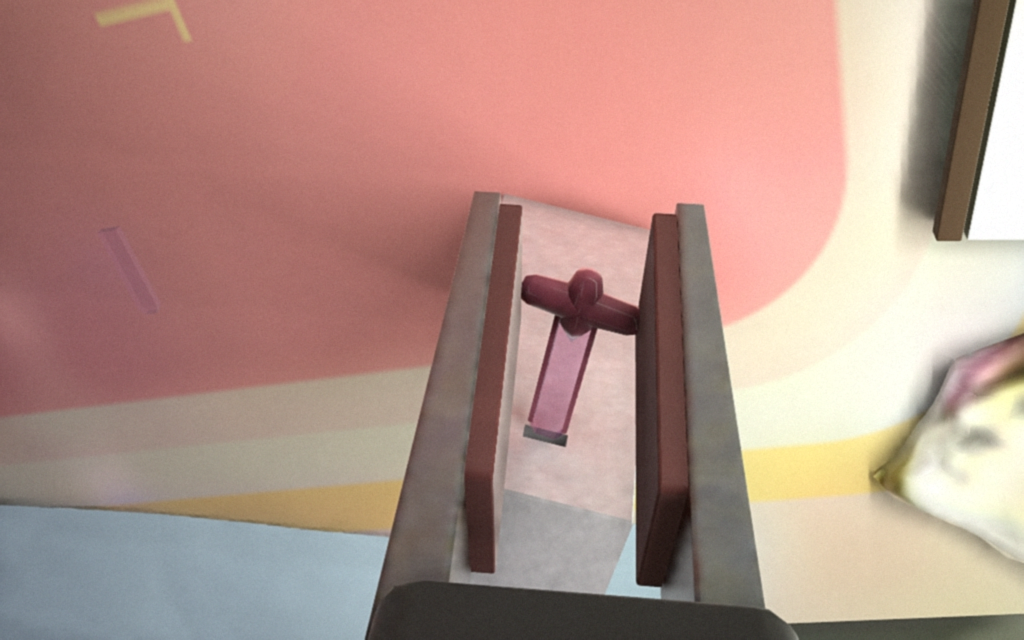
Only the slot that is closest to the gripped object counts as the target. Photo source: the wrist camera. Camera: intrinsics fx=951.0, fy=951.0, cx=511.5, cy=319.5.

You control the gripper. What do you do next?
Turn the gripped object 7° counterclockwise, as seen from its rear end. Then slide it straight in.
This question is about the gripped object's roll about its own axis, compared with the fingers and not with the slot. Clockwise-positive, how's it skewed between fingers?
+12°
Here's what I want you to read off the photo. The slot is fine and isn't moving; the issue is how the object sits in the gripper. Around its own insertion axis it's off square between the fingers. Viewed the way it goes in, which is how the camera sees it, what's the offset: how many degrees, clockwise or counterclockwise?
12 degrees clockwise
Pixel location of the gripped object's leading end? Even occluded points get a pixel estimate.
[546, 432]
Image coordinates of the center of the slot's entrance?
[545, 435]
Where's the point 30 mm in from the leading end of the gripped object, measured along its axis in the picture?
[588, 279]
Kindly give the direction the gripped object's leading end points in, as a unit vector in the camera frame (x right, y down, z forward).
[-0.18, 0.79, 0.59]
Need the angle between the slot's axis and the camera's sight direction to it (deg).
48°
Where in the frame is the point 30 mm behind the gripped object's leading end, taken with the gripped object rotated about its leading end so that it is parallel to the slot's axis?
[591, 279]
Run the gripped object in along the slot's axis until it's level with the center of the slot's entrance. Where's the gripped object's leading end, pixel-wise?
[544, 436]
